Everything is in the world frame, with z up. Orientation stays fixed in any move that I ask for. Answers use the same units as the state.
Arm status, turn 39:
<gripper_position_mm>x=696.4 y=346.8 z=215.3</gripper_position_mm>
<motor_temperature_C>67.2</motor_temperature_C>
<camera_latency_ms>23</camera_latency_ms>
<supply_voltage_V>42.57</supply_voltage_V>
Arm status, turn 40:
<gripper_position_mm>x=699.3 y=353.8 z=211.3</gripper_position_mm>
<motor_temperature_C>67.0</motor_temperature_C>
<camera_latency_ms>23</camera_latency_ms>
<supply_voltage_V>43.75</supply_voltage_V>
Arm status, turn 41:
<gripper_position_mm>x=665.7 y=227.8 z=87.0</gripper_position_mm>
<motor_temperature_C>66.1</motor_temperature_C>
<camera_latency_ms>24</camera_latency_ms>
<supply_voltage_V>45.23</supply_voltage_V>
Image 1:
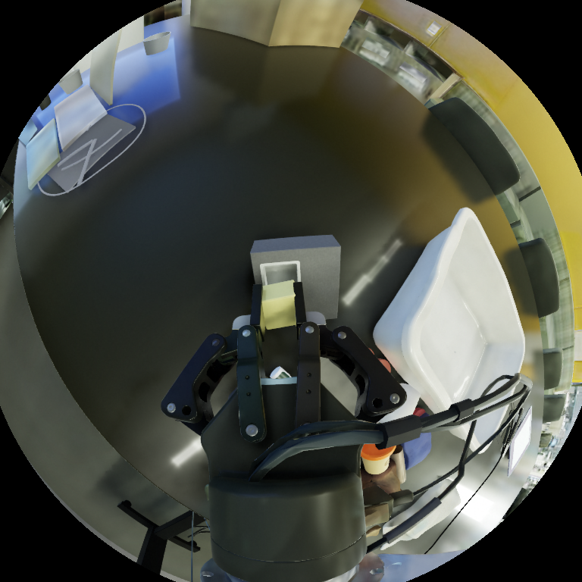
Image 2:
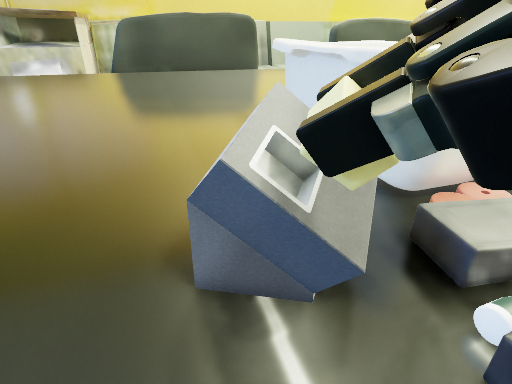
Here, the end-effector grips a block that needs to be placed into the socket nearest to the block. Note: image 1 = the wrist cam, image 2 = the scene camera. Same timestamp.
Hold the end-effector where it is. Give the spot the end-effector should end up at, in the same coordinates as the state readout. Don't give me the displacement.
x=665.7 y=227.8 z=87.0
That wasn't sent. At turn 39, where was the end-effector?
x=696.4 y=346.8 z=215.3
